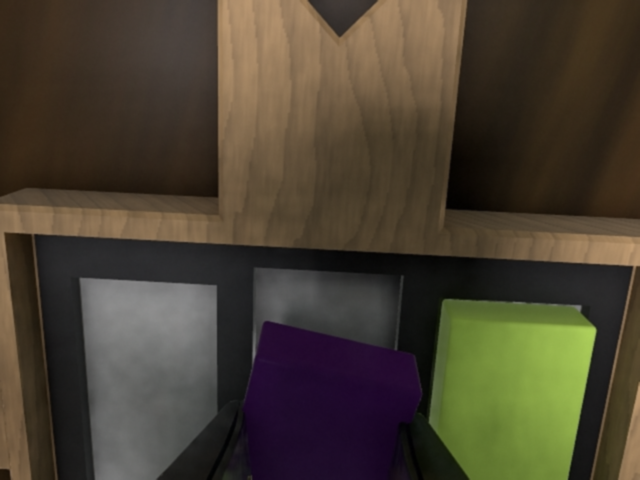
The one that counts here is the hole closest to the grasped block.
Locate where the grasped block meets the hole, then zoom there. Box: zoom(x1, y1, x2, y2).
zoom(150, 130, 500, 480)
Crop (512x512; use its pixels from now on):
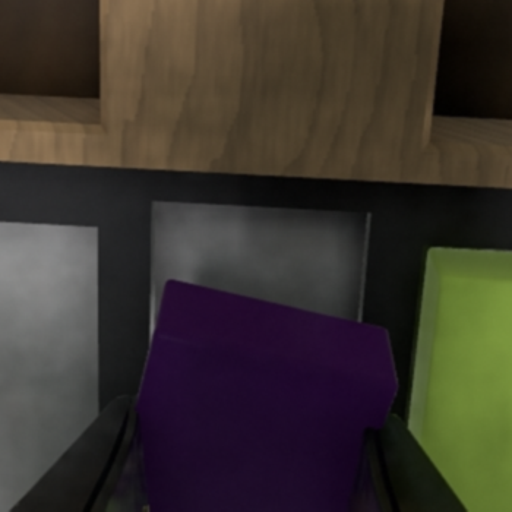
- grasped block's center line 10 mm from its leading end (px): (248, 447)
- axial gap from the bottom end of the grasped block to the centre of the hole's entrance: 14 mm
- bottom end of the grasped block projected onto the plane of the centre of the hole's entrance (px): (255, 337)
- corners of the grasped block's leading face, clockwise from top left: (166, 275), (389, 326), (326, 490), (125, 447)
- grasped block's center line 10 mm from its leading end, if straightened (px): (248, 436)
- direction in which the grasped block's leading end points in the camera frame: [0.04, -0.41, 0.91]
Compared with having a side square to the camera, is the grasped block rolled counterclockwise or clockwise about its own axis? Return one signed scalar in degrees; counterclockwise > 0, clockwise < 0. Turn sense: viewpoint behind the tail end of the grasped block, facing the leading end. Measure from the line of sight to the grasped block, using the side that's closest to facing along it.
-12
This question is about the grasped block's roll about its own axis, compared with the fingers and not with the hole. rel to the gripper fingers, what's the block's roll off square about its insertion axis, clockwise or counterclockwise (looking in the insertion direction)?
clockwise
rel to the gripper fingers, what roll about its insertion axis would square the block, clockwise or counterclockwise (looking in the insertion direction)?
counterclockwise
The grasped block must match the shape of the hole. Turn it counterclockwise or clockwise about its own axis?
counterclockwise
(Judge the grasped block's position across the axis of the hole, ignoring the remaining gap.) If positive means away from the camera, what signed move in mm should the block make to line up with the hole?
-5 mm
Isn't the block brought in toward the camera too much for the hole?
No
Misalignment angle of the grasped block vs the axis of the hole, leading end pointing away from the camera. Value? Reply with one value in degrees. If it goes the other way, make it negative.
-8
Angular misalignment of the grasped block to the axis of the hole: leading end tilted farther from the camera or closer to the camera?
closer
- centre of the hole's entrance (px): (255, 307)
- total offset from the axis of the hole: 5 mm
